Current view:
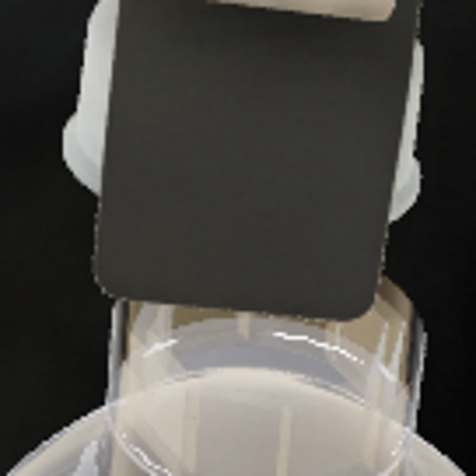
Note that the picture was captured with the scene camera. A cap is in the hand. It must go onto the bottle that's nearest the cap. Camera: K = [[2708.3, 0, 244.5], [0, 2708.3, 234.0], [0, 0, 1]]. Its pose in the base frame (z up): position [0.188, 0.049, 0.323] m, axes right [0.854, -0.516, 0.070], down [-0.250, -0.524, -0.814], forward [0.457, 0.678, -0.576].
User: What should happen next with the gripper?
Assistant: Swing the cap's rear end 2° left and 12° closer to the camera, pivoting on its lower end. Shift the cap 3 mm right and 10 mm closer to the camera. Then push it straight on.
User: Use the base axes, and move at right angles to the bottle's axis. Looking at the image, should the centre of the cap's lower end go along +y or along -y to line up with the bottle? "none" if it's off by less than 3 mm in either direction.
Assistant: -y
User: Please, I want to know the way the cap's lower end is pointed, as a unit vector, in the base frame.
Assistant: [-0.15, -0.14, -0.98]
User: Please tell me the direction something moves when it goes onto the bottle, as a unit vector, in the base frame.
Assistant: [0.00, 0.00, -1.00]
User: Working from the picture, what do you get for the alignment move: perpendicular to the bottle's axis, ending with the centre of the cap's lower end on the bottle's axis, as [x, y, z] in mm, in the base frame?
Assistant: [-2.8, -10.2, 0.0]
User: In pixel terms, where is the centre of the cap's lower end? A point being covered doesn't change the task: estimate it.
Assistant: [240, 166]
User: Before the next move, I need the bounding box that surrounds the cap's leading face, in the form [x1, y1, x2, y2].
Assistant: [62, 99, 418, 241]
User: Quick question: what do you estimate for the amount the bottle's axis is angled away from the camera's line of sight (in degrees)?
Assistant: 53°
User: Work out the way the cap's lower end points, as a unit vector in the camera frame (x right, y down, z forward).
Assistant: [-0.12, 0.91, 0.40]
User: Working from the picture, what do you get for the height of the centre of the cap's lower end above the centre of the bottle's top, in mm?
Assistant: 8 mm
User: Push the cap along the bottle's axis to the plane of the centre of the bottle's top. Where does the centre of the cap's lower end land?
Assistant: [234, 249]
